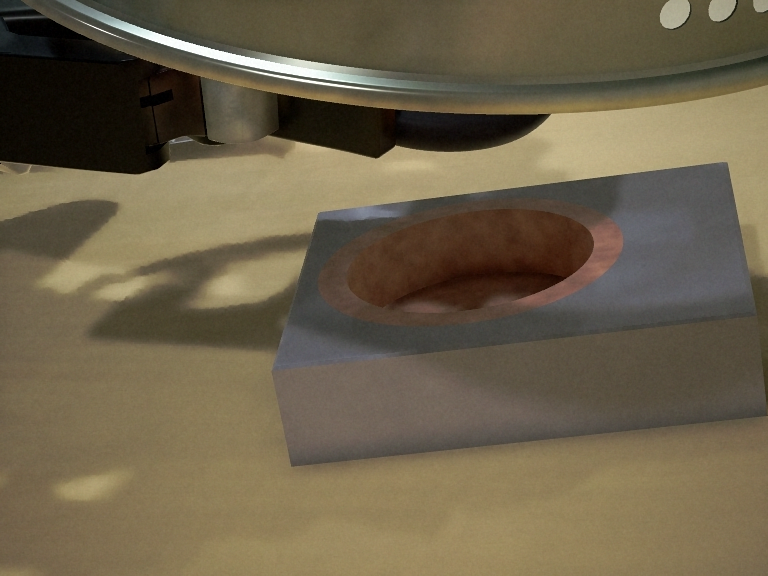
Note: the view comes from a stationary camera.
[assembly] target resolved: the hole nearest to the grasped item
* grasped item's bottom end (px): x=438, y=108
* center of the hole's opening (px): x=469, y=258
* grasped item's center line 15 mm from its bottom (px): x=442, y=47
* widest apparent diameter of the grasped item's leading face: 212 px
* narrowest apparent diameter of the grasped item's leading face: 94 px
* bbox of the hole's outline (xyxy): [346, 209, 593, 312]
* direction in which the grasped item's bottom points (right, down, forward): [-0.04, 0.85, 0.52]
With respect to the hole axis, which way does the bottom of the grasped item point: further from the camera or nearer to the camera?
further
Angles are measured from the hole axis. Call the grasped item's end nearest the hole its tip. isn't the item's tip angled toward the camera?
no
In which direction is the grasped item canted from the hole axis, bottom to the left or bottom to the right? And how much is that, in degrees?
left, 11°
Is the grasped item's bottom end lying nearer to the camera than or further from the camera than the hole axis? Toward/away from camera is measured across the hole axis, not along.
further
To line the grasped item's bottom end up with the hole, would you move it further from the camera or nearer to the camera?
nearer
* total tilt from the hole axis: 14°
